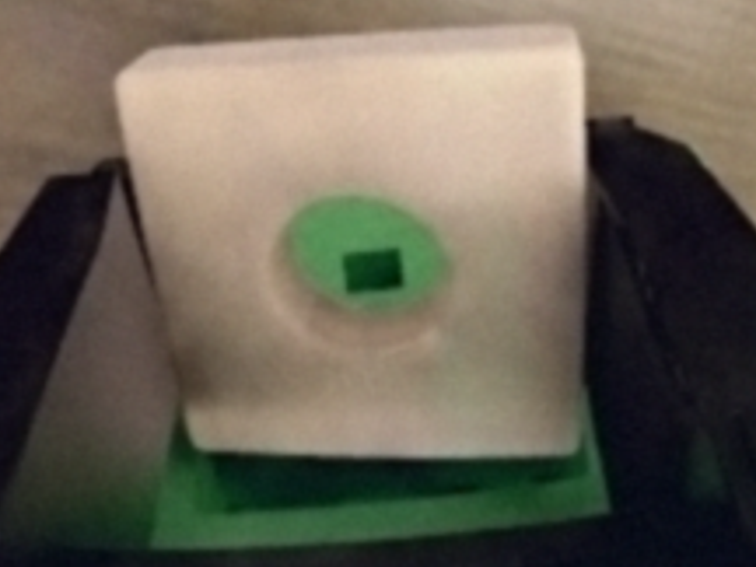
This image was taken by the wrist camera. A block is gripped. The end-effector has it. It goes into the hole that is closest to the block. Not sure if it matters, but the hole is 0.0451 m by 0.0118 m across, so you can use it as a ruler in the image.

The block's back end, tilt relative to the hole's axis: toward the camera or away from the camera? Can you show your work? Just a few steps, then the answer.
If it were straight, the block would be seen about 38° from end-on
It's seen about 52° from end-on
Its back end leans 52 - 38 = 14° away from the camera, so its leading end points toward the camera
Answer: Away
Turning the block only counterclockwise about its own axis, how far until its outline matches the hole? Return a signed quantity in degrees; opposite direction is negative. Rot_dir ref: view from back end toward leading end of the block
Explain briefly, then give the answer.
Across its leading end, its midline runs from (202, 427) to (579, 431)
Matched to the hole, that would run from (195, 448) to (574, 410)
So it's rolled about 10° clockwise
Answer: 10
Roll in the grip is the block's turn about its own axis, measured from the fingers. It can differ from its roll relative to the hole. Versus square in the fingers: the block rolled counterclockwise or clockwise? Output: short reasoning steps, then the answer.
Across its leading end, its midline runs from (202, 427) to (579, 431)
Square in the fingers, that would run from (195, 446) to (575, 411)
So it's rolled about 10° clockwise
Answer: Clockwise
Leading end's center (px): (384, 433)
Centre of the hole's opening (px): (387, 459)
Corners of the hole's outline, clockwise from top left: (198, 433), (571, 396), (592, 475), (190, 514)
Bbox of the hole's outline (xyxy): [190, 396, 592, 514]
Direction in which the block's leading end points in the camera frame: [0.12, 0.94, 0.31]
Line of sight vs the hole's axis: 36°
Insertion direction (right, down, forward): [0.11, 0.84, 0.53]
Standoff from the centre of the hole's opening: 4.4 mm
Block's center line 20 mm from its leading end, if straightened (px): (368, 308)
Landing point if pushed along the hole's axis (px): (387, 456)
